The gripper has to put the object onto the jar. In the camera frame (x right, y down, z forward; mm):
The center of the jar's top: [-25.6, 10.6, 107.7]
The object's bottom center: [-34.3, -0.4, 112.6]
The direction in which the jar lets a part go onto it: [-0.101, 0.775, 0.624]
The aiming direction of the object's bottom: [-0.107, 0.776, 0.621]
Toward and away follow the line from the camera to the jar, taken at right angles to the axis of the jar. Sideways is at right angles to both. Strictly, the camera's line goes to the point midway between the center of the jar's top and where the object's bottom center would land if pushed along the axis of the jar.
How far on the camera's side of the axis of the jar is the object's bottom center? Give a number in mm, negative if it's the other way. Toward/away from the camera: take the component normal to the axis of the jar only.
-13
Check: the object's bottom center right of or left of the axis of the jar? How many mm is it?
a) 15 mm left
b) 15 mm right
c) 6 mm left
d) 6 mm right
c
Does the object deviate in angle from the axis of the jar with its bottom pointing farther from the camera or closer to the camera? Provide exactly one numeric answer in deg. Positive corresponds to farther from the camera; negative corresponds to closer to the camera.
0
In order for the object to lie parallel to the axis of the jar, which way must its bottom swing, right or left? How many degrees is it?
0°
